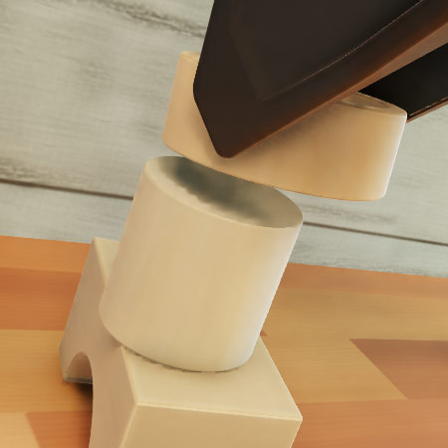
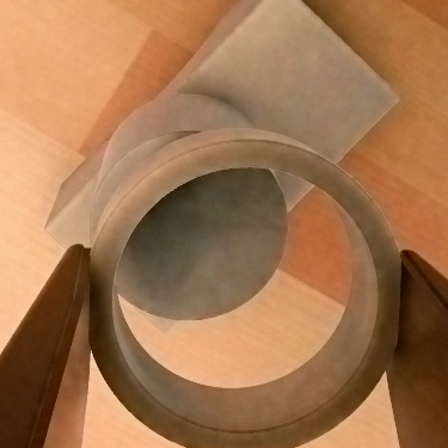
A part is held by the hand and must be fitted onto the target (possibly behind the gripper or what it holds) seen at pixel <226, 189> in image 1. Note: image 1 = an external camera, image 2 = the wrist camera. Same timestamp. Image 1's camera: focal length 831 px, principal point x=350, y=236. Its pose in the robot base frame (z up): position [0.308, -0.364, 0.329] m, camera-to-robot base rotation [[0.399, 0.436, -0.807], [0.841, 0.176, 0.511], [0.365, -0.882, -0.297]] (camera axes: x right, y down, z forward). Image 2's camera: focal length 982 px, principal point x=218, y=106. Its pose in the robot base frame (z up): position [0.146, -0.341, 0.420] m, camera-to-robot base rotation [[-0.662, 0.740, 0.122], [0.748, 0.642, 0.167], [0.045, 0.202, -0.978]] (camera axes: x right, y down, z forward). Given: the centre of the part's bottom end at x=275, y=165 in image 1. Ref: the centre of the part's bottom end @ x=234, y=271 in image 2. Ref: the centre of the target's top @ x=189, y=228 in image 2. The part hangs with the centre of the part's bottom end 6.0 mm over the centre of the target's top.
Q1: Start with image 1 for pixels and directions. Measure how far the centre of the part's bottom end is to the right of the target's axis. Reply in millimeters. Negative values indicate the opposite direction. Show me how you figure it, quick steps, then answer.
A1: Leading end at x=275, y=165, target at x=226, y=189
Gap along the axis ≈ 6.0 mm
Pushed straight on, it lands at x=263, y=196
Its miss has a component of 37.3 px right
Scale that way ≈ 5.73 px/mm
Offset = 37.3 / 5.73 = 6.5 mm
So: 6.5

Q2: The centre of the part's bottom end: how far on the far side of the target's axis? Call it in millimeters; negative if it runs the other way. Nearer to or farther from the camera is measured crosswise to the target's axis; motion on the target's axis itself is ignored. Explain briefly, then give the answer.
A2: Image 1: leading end at x=275, y=165, target at x=226, y=189
Image 2: leading end at x=234, y=271, target at x=189, y=228
Let g be the gap along the axis, d the offset away from image 1's camera, and s the offset to the right in image 1
s ≈ 6.5 mm
In image 1 it looks 6.9 mm out along the axis: 0.95 g + 0.3 d - 0.01 s = 6.9
In image 2 it looks 6.1 mm across the axis (right is positive): 0.93 d + 0.37 s = 6.1
Solving: g = 6.1 mm, d = 4.0 mm
So: 4.0

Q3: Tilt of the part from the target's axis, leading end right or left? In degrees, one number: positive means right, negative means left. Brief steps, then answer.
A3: Leading end at x=275, y=165
10 mm back along its center line: x=288, y=110
If it were straight, that would be at x=294, y=113
The difference has a component of 6.2 px left
At about 5.8 px/mm, that's 6.2 / 5.8 = 1.1 mm
Its back end leans asin(1.1 / 10) = 6° that way, so its leading end points right
So: 6

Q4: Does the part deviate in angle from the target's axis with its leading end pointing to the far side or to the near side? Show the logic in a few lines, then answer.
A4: If it were straight, the part would be seen about 75° from end-on
It's seen about 80° from end-on
Its back end leans 80 - 75 = 5° to the far side, so its leading end points to the near side
So: Near side
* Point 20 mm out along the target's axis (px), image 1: x=265, y=81
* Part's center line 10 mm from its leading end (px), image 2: x=242, y=289
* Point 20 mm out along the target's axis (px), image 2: x=191, y=280
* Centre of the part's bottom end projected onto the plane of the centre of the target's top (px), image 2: x=232, y=256
